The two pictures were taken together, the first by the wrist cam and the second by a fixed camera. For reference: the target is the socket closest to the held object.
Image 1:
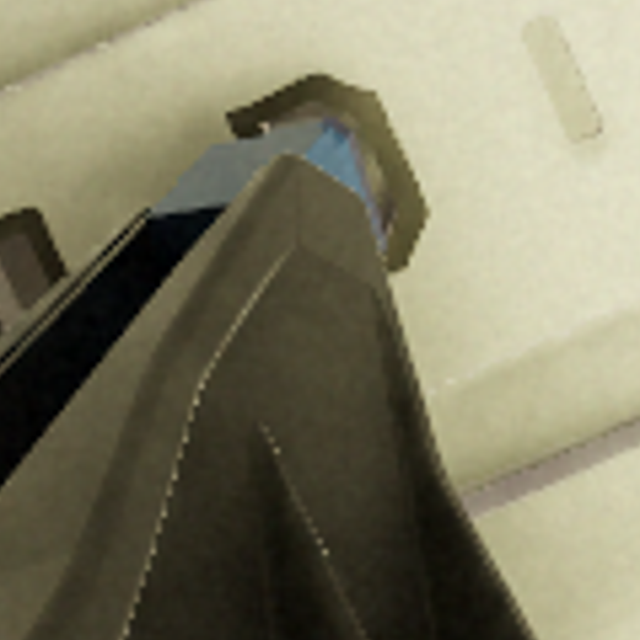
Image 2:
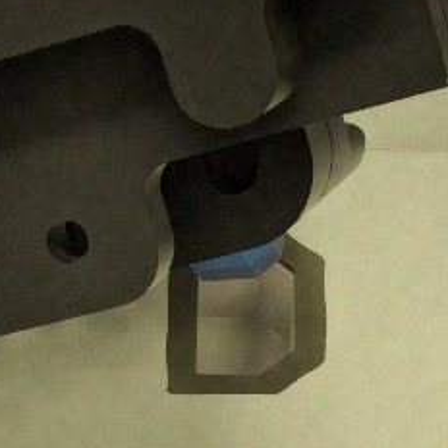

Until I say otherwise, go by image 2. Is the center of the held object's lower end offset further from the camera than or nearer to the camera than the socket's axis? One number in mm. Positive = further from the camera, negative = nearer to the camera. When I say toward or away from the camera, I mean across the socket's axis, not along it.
-0.1
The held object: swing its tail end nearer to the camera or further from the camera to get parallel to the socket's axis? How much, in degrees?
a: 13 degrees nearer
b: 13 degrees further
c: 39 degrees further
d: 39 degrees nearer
b
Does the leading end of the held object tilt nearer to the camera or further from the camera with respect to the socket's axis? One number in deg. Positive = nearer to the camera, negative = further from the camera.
-13
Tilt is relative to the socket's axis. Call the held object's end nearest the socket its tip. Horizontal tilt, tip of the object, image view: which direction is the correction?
Left
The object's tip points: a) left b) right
b
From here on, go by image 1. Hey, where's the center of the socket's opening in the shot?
[335, 183]
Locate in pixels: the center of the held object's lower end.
[333, 193]
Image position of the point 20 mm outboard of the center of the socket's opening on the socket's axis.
[329, 197]
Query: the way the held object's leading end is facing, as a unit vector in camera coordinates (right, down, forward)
[0.33, -0.40, 0.85]
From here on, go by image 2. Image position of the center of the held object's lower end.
[252, 206]
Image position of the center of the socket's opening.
[246, 307]
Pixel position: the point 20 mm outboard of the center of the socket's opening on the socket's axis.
[251, 167]
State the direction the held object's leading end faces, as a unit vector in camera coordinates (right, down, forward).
[0.41, 0.46, 0.79]
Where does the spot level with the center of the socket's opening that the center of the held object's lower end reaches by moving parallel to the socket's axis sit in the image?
[248, 308]
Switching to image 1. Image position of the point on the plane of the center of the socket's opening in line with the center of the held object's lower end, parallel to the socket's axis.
[338, 183]
